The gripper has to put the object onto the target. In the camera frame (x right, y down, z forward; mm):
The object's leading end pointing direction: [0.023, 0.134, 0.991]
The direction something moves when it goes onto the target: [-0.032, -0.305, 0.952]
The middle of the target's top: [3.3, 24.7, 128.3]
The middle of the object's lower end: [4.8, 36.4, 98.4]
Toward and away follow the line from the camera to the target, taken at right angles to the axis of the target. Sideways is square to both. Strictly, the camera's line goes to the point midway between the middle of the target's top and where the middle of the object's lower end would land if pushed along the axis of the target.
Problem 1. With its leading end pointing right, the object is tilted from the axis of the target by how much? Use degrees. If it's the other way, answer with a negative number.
0
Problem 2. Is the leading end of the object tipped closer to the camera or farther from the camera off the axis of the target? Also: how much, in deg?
Farther, 26°
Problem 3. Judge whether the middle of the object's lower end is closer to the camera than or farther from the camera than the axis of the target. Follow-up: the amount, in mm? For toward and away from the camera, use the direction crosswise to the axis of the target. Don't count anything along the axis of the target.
Farther, 2.0 mm
